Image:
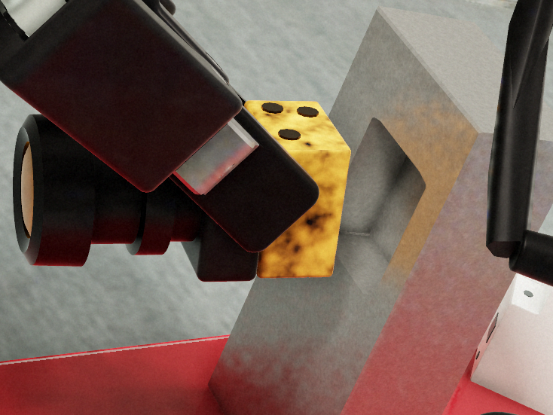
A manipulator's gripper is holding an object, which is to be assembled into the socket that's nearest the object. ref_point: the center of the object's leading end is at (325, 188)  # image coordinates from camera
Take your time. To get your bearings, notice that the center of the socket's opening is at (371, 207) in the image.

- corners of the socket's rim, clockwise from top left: (374, 113), (428, 182), (369, 303), (319, 230)
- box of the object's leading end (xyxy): [301, 99, 352, 278]
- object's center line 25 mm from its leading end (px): (222, 188)
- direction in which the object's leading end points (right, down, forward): [0.94, -0.02, 0.33]
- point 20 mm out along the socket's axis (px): (300, 200)
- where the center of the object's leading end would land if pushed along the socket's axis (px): (360, 192)

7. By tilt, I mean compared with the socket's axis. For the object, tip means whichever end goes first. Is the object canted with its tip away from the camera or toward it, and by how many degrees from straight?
Tip toward the camera, 15°

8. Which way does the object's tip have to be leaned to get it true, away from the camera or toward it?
Away

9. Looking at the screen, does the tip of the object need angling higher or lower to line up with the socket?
Lower

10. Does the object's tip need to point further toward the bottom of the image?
Yes

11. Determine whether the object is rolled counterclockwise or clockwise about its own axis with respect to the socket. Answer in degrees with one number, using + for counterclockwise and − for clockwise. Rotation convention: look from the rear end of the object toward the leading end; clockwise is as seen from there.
9

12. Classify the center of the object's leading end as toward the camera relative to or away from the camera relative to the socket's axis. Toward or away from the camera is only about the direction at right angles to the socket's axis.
away

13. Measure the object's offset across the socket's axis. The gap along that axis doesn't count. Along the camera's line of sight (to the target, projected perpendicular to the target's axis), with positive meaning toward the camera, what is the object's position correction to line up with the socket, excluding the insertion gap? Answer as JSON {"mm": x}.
{"mm": 5.3}
